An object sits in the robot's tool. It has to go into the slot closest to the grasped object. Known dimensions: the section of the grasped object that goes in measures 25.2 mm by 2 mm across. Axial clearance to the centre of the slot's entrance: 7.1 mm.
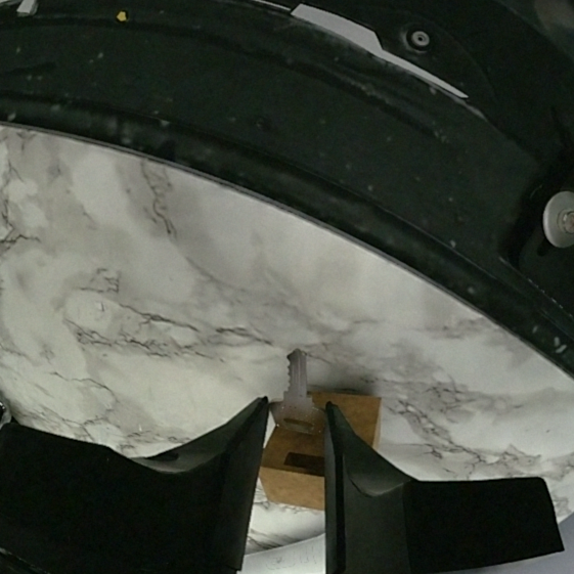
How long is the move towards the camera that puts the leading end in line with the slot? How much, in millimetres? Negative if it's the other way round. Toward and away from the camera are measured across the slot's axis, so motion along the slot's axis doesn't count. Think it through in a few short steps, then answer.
Leading end at [298, 430], slot at [318, 463]
Gap along the axis ≈ 7.1 mm
Pushed straight in, it lands at [300, 440]
Its miss has a component of 25.7 px farther from the camera
Scale that way ≈ 1.6 px/mm
Offset = 25.7 / 1.6 = 16.1 mm
Final answer: 16.1
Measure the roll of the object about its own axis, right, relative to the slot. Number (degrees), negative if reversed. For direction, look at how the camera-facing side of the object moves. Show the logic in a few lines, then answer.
Across its leading end, its midline runs from [276, 425] to [320, 434]
Matched to the slot, that would run from [277, 424] to [319, 435]
So it's rolled about 2° right
Final answer: 2
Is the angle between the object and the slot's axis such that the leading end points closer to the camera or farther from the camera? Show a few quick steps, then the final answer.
If it were straight, the object would be seen about 45° from end-on
It's seen about 33° from end-on
Its tail end leans 45 - 33 = 12° closer to the camera, so its leading end points farther from the camera
Final answer: farther
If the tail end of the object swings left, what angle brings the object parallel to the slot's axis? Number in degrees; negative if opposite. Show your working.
Leading end at [298, 430]
50 mm back along its center line: [296, 352]
If it were straight, that would be at [281, 337]
The difference has a component of 13.1 px right
At about 2.71 px/mm, that's 13.1 / 2.71 = 4.8 mm
Its tail end leans asin(4.8 / 50) = 6° that way, so its leading end points left
Final answer: 6
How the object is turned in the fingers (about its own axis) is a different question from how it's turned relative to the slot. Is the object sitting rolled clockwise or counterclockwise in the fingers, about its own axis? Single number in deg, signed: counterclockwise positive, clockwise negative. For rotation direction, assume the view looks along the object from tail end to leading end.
-9
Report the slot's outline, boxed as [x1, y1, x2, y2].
[282, 451, 354, 474]
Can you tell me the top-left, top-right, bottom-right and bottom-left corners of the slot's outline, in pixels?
[288, 451], [354, 460], [350, 474], [282, 464]
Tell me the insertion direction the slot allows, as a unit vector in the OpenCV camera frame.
[0.10, 0.83, 0.55]
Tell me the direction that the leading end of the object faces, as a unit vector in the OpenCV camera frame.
[-0.03, 0.71, 0.70]
